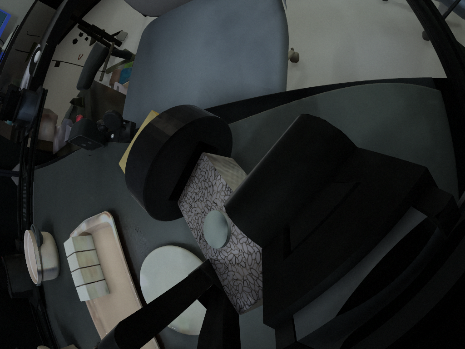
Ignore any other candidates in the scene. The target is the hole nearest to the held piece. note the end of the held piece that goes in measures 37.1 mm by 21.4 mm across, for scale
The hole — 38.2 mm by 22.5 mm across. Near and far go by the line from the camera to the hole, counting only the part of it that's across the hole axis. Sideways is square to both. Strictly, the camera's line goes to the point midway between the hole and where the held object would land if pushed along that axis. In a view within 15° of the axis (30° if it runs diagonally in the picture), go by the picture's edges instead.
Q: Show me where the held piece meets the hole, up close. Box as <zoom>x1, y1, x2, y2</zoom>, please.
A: <zoom>130, 90, 350, 310</zoom>
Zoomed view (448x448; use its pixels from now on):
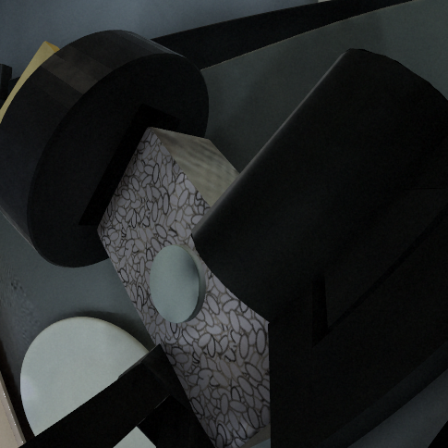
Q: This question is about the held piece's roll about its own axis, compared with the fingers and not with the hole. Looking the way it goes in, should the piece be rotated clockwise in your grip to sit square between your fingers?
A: Yes
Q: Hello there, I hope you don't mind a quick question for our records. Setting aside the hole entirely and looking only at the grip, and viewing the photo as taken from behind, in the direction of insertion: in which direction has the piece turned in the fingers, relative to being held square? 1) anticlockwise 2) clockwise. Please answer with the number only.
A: 1
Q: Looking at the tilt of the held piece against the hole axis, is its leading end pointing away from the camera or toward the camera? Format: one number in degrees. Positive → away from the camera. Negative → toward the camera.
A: +15
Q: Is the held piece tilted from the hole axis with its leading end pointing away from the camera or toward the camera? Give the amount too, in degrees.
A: 15° away
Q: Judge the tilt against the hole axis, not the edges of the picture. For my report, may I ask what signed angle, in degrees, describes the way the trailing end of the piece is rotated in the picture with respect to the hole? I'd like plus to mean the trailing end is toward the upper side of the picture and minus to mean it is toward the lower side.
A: -15°
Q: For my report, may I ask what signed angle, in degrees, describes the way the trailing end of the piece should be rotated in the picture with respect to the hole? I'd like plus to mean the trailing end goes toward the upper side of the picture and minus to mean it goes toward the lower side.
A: +15°
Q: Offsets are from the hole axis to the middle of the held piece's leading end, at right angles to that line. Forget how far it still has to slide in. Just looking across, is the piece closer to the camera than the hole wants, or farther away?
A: farther away
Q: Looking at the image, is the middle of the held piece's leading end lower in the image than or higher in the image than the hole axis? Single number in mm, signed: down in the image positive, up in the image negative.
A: 0.0
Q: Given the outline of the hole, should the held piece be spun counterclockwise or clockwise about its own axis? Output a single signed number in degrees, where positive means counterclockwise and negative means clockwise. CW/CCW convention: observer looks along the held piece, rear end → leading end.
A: -12
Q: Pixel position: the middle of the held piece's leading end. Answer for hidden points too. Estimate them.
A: (150, 184)
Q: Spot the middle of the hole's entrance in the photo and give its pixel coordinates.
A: (131, 170)
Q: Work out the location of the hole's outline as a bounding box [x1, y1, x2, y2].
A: [77, 102, 181, 225]
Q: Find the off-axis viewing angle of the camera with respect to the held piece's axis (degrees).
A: 48
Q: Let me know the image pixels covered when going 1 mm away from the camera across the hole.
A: 1.8
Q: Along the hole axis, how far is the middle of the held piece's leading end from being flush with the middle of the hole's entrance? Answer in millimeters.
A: 6.4 mm
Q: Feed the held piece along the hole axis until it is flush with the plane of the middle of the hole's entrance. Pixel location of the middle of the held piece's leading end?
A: (135, 173)
